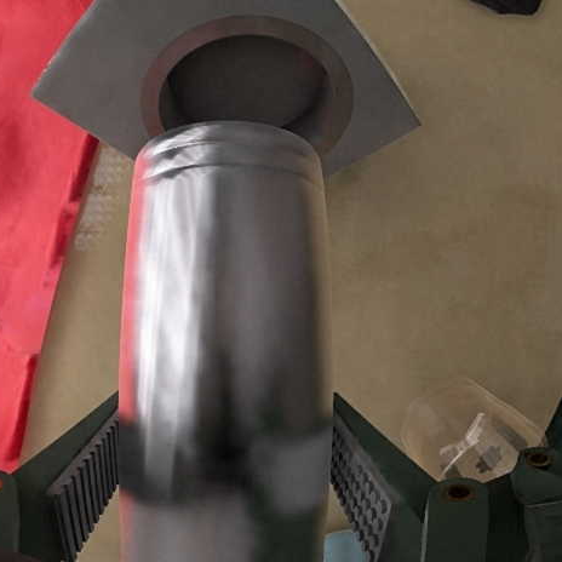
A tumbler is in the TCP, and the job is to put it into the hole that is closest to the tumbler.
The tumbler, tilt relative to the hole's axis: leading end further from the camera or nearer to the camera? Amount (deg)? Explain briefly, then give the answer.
If it were straight, the tumbler would be seen about 48° from end-on
It's seen about 65° from end-on
Its rear end leans 65 - 48 = 17° further from the camera, so its leading end points nearer to the camera
Final answer: Nearer, 17°
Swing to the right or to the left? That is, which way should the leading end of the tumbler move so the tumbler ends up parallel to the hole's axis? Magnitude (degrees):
Left, 1°
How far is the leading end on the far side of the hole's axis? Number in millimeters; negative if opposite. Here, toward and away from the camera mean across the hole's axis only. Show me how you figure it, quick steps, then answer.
Leading end at (227, 164), hole at (247, 113)
Gap along the axis ≈ 20.2 mm
Pushed straight in, it lands at (228, 125)
Its miss has a component of 11.3 px further from the camera
Scale that way ≈ 2.0 px/mm
Offset = 11.3 / 2.0 = 5.6 mm
Final answer: 5.6
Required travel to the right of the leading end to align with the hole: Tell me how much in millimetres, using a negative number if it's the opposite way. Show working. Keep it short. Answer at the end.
Leading end at (227, 164), hole at (247, 113)
Gap along the axis ≈ 20.2 mm
Pushed straight in, it lands at (228, 125)
Its miss has a component of 20.2 px to the left
Scale that way ≈ 2.65 px/mm
Offset = 20.2 / 2.65 = 7.6 mm
Final answer: 7.6
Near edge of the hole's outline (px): (247, 34)
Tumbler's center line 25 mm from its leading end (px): (227, 235)
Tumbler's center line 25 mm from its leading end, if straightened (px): (227, 226)
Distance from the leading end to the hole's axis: 9.5 mm
